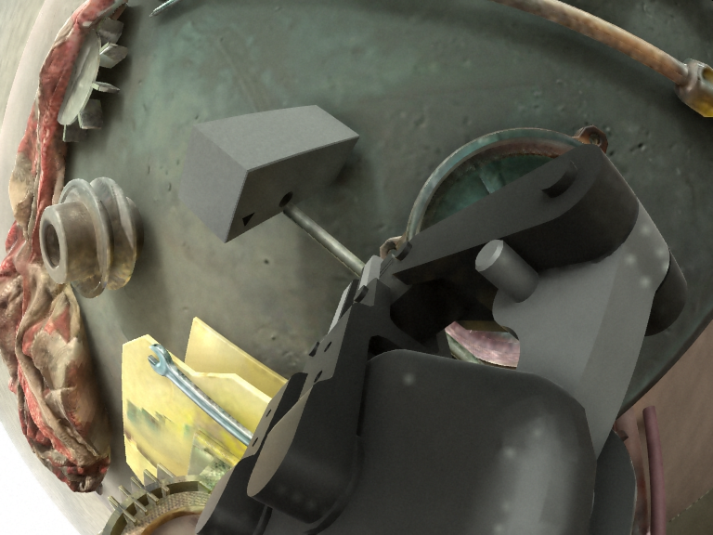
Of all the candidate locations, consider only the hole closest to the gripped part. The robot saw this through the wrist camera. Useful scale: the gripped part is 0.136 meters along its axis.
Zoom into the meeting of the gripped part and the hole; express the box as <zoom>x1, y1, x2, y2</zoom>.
<zoom>260, 160, 360, 260</zoom>
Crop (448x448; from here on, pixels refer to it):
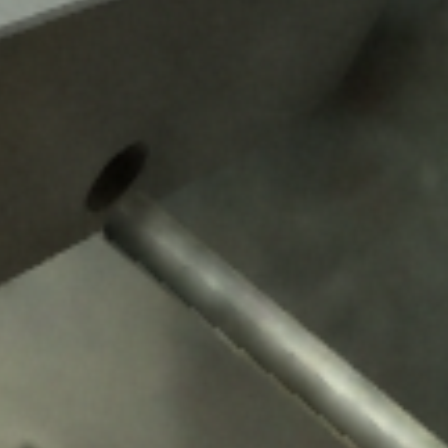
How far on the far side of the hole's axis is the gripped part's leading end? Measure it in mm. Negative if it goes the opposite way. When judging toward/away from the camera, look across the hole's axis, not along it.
4.2
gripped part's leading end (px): (121, 215)
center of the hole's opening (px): (116, 177)
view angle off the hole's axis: 69 degrees
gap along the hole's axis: 1.3 mm
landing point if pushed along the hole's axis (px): (112, 207)
